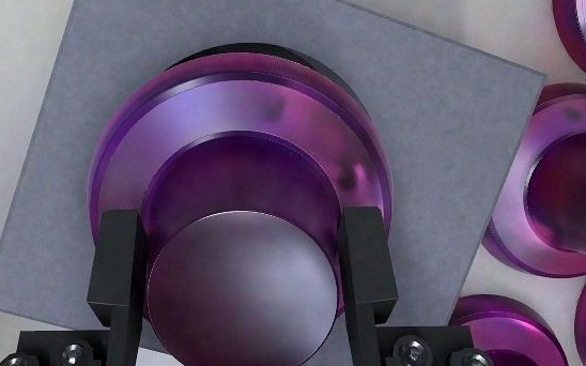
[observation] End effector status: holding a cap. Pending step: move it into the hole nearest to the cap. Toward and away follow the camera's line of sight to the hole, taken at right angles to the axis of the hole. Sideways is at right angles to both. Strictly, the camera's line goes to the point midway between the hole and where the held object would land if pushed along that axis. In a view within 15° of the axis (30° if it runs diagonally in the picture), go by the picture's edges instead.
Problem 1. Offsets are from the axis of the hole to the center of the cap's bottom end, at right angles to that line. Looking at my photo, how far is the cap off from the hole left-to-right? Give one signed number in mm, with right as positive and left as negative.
-4.7 mm
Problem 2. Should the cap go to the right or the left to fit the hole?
It should go to the right.
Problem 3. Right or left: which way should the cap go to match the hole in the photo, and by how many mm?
Right, 4.7 mm
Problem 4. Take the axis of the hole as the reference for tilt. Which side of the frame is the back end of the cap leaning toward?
Left
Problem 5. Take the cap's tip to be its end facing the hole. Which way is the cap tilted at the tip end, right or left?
Right
